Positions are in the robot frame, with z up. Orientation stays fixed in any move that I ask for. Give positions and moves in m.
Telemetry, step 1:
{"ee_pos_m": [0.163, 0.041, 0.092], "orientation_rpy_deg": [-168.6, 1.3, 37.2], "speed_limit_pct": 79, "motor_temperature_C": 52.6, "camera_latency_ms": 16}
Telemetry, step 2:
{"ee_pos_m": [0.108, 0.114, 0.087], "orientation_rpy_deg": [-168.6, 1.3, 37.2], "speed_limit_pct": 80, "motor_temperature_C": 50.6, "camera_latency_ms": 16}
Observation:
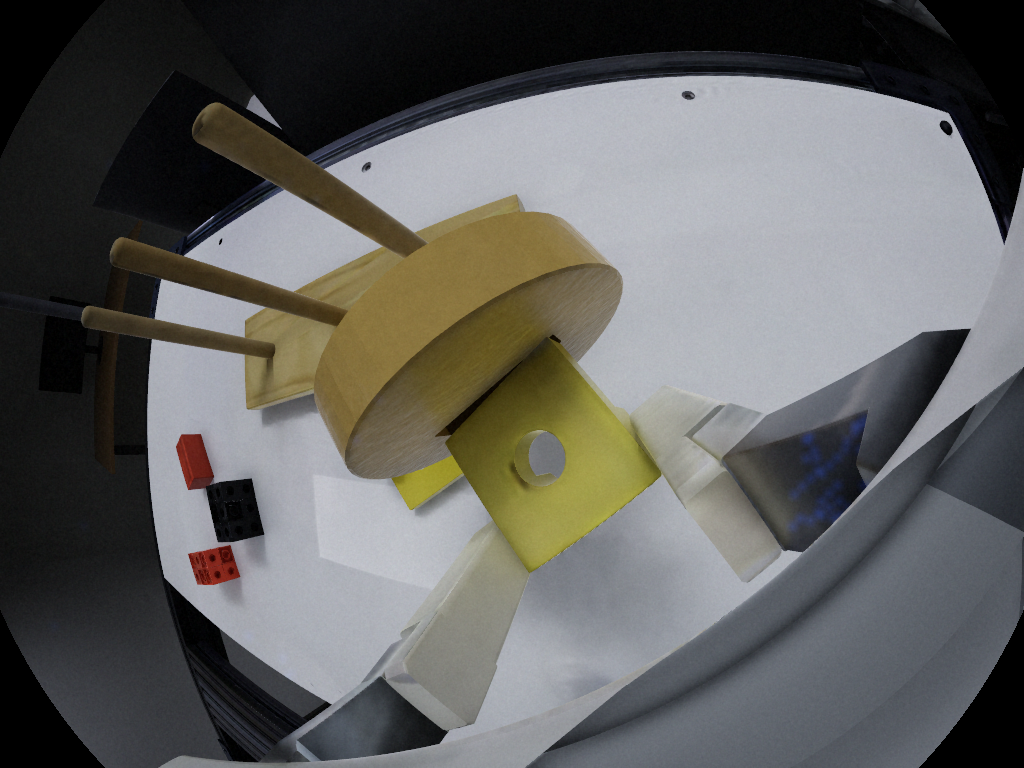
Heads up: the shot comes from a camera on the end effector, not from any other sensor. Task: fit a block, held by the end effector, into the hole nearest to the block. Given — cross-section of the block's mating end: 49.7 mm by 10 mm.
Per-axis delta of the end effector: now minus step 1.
[-0.055, 0.073, -0.005]
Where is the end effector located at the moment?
[0.108, 0.114, 0.087]
